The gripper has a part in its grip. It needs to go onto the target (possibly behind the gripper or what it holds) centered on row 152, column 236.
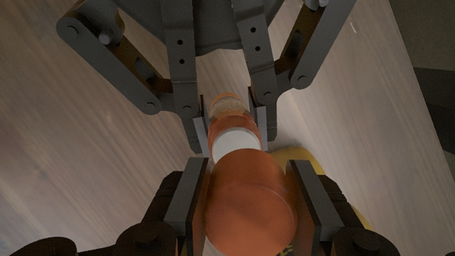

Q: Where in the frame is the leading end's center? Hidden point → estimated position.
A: [247, 183]
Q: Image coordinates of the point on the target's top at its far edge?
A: [241, 174]
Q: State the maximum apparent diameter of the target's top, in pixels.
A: 49 px
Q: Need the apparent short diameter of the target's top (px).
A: 46 px
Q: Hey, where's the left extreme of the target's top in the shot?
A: [212, 157]
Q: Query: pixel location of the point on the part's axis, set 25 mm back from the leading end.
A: [249, 225]
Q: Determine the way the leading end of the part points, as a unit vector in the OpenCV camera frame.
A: [0.04, -0.29, 0.96]
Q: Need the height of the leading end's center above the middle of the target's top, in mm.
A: 29 mm
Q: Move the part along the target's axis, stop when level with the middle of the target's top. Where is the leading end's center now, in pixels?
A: [241, 155]
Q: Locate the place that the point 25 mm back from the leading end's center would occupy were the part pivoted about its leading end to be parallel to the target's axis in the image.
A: [256, 223]
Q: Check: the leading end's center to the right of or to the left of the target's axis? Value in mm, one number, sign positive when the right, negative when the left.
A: 2
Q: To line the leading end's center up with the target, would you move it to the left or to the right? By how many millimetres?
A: Left, 2 mm
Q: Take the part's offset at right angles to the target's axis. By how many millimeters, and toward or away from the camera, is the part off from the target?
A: 2 mm away from the camera.
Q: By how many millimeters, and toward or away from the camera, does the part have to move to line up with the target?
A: 2 mm toward the camera.
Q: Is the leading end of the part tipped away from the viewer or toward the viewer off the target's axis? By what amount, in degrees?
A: Toward, 1°
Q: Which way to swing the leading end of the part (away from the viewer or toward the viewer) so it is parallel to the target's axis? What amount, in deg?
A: Away, 1°
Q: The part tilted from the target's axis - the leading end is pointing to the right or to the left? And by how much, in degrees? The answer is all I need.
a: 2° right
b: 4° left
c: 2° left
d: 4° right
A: d
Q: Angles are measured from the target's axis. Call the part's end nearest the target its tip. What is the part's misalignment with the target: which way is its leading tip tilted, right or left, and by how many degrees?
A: Right, 4 degrees
